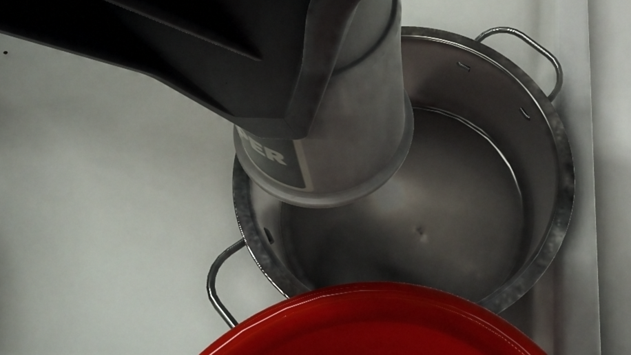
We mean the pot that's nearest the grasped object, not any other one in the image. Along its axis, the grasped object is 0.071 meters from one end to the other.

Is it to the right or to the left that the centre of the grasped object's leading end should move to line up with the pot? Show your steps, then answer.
Bottom at x=325, y=126, pot at x=406, y=161
Gap along the axis ≈ 19.7 mm
Pushed straight in, it lands at x=332, y=158
Its miss has a component of 72.8 px to the left
Scale that way ≈ 3.47 px/mm
Offset = 72.8 / 3.47 = 21.0 mm
Final answer: right

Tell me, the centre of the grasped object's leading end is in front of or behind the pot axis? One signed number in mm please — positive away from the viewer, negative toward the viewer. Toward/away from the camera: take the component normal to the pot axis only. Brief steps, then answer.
Bottom at x=325, y=126, pot at x=406, y=161
Gap along the axis ≈ 19.7 mm
Pushed straight in, it lands at x=332, y=158
Its miss has a component of 10.2 px away from the viewer
Scale that way ≈ 3.12 px/mm
Offset = 10.2 / 3.12 = 3.3 mm
Final answer: 3.3
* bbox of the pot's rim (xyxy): [246, 35, 560, 322]
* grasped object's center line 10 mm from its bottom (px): x=321, y=107
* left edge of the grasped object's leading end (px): x=235, y=135
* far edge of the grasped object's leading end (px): x=320, y=54
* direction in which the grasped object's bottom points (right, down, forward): [-0.06, 0.50, 0.86]
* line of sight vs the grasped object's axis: 29°
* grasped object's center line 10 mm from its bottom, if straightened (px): x=321, y=107
